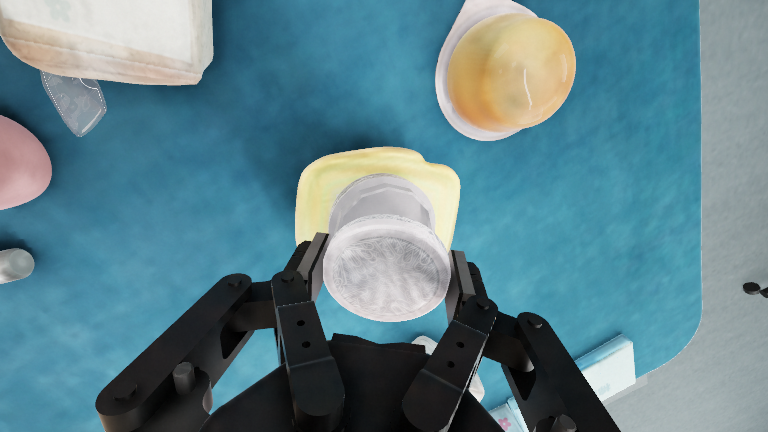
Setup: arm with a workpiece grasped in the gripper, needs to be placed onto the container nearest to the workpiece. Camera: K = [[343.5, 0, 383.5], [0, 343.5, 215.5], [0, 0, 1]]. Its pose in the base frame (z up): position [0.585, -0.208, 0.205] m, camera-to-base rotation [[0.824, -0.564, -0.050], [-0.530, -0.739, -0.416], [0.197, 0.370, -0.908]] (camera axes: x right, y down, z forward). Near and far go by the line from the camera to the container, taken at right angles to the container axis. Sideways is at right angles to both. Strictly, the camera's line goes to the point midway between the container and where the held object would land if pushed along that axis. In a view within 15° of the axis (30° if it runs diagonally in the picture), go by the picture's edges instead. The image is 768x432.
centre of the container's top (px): (386, 236)
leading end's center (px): (387, 266)
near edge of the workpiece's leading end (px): (362, 216)
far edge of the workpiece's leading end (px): (407, 307)
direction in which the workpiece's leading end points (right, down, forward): [0.08, -0.54, 0.84]
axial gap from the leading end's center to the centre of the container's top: 18.7 mm
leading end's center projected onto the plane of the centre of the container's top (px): (380, 249)
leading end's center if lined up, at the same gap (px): (394, 252)

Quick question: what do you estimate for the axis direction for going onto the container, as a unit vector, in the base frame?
[0.00, 0.00, -1.00]

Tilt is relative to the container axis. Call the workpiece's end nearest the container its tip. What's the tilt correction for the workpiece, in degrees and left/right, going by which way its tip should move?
19° left

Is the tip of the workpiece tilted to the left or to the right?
The tip is tilted to the right.

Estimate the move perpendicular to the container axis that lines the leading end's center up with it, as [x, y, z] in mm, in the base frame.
[7.2, 4.4, 0.0]

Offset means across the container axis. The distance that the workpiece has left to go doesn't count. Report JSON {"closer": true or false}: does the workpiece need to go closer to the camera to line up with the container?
{"closer": true}

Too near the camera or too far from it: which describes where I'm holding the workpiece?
Too far from it.

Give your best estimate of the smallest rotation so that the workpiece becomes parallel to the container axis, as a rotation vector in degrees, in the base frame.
[0, 19, 0]

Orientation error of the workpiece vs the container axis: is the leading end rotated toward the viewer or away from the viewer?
toward

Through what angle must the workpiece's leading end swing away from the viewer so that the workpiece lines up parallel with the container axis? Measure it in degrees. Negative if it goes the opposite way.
4
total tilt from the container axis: 19°
